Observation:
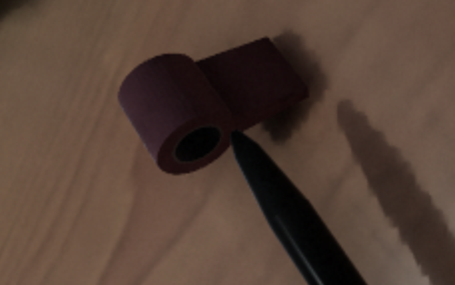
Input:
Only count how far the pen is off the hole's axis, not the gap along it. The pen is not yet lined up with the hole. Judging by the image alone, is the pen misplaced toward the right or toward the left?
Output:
Toward the right
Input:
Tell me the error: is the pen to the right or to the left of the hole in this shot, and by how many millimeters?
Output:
To the right, 7 millimeters
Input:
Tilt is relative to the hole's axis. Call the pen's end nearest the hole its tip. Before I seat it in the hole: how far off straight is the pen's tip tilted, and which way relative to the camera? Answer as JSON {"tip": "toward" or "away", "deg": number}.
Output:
{"tip": "toward", "deg": 5}
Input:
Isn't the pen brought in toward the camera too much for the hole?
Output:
Yes
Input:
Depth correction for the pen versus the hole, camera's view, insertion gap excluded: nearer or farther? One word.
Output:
farther
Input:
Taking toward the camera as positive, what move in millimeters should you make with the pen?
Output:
-4 mm
